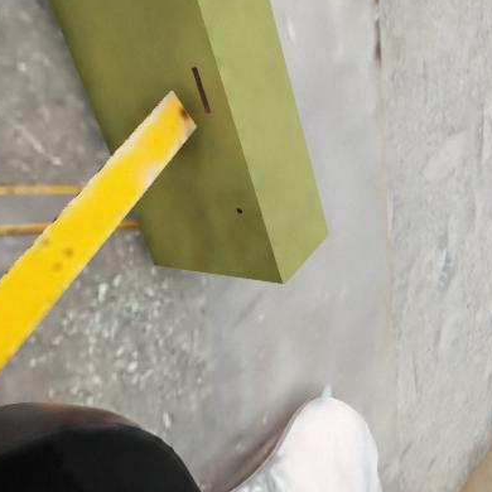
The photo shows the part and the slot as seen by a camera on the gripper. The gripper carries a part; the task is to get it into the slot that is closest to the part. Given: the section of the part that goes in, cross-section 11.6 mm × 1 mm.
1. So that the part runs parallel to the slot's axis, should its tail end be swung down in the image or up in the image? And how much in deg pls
9 degrees up

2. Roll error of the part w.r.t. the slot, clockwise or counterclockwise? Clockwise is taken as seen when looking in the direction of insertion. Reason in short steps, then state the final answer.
Across its leading end, its midline runs from (171, 90) to (195, 127)
Matched to the slot, that would run from (175, 89) to (191, 128)
So it's rolled about 14° counterclockwise
Final answer: counterclockwise

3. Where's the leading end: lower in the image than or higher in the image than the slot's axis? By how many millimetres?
1.2 mm lower

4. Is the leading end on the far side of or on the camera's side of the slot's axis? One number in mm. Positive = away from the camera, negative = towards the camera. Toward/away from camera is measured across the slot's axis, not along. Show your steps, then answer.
Leading end at (183, 109), slot at (201, 90)
Gap along the axis ≈ 2.9 mm
Pushed straight in, it lands at (190, 104)
Its miss has a component of 16.8 px away from the camera
Scale that way ≈ 2.82 px/mm
Offset = 16.8 / 2.82 = 6.0 mm
Final answer: 6.0

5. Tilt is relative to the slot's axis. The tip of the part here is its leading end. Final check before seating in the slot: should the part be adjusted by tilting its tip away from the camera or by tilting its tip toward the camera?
It should be adjusted by tilting its tip 8° toward the camera.

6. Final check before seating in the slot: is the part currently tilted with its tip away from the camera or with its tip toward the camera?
It is tilted with its tip 8° away from the camera.

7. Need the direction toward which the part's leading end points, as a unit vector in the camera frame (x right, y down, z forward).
[0.43, -0.63, 0.64]

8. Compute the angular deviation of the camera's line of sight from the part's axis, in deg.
40
